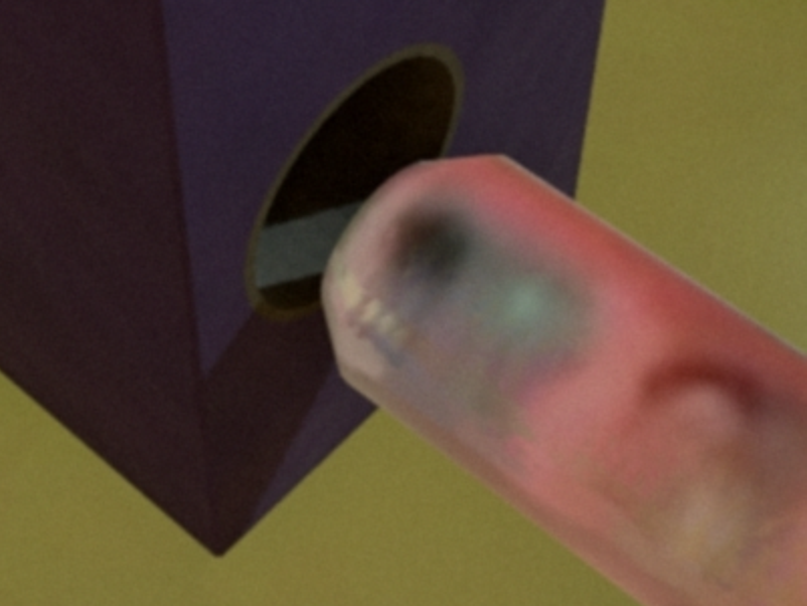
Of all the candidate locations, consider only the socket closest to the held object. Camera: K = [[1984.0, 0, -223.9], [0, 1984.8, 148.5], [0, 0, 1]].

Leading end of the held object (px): (381,237)
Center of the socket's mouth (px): (357,184)
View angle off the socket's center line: 68°
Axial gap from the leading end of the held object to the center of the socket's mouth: 3.2 mm
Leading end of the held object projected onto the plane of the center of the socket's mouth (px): (350,216)
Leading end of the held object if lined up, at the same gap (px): (389,205)

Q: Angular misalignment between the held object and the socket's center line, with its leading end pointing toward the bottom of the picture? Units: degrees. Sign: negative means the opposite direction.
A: -1

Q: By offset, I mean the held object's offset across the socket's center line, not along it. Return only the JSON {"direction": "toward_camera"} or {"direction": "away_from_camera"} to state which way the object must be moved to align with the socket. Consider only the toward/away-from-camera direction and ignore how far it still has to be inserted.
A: {"direction": "toward_camera"}

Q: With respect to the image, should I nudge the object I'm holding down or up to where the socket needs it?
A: up

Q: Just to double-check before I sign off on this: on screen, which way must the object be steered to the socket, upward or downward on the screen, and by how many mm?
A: Upward, 2.4 mm
